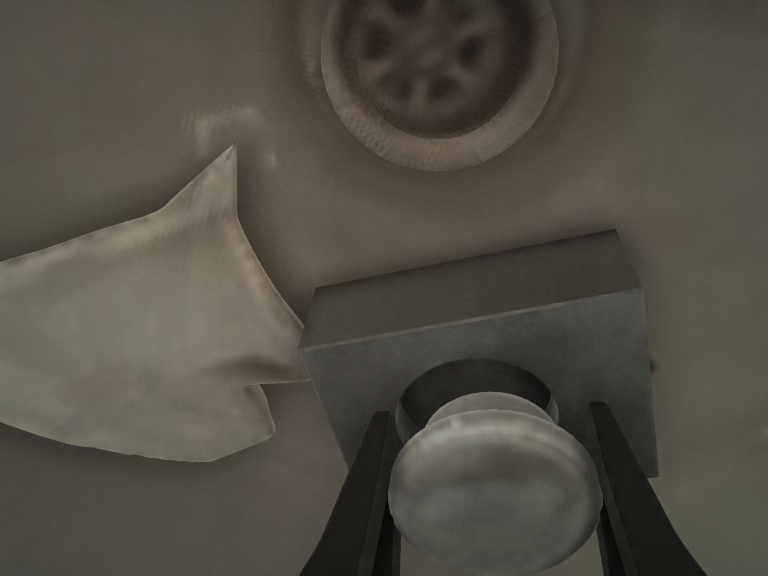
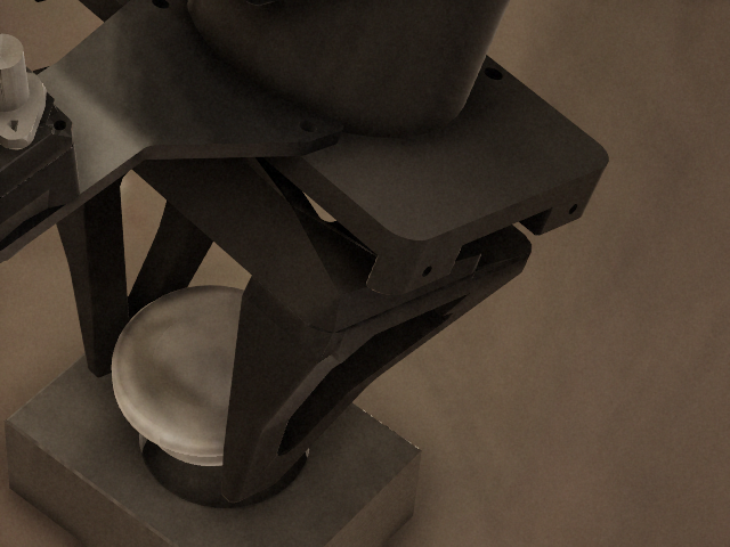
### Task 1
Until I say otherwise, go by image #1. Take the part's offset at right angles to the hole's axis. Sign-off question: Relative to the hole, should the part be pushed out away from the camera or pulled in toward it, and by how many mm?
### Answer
Out away from the camera, 2 mm

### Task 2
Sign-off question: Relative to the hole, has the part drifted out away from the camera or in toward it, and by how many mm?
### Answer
In toward the camera, 2 mm

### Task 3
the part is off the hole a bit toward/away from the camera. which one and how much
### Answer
toward, 2 mm

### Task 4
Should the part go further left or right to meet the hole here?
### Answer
left

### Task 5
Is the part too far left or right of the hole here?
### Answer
right

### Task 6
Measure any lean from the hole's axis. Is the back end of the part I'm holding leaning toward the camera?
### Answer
Yes.

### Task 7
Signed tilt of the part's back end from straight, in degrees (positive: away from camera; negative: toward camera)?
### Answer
-4.0°
